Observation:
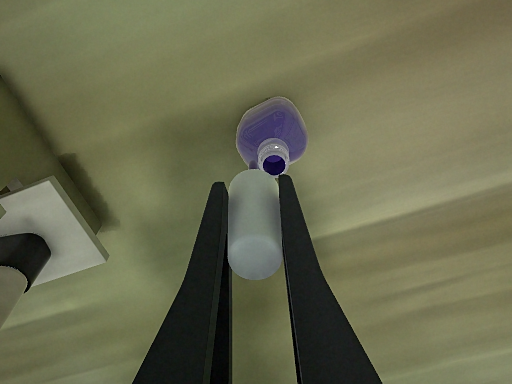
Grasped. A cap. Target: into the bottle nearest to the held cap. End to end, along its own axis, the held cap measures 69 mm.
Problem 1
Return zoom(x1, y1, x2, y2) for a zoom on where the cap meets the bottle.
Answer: zoom(210, 120, 310, 220)
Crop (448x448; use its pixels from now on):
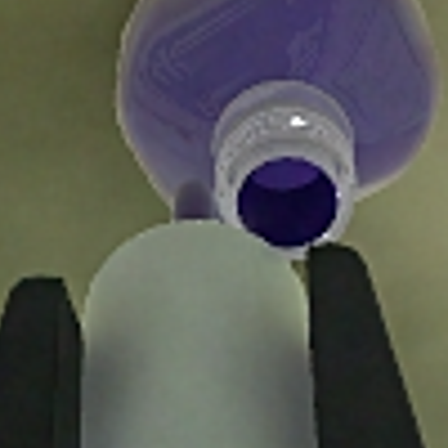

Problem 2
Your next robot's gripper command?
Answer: Tilt the cap's back end 5° away from the viewer, pivoting on its leading end. Move the cap 8 mm to the right and 2 mm away from the viewer. Then guide it straight in.
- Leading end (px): (193, 195)
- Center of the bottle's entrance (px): (287, 204)
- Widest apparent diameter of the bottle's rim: 99 px
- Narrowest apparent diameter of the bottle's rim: 89 px
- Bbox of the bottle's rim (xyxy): [238, 159, 336, 248]
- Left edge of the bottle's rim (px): (237, 206)
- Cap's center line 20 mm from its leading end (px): (195, 284)
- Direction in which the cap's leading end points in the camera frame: [-0.01, -0.41, 0.91]
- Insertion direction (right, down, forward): [0.00, -0.49, 0.87]
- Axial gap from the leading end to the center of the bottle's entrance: 3 mm
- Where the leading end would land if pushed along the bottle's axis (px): (194, 183)
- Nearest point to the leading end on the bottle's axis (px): (288, 216)
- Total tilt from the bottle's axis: 5°
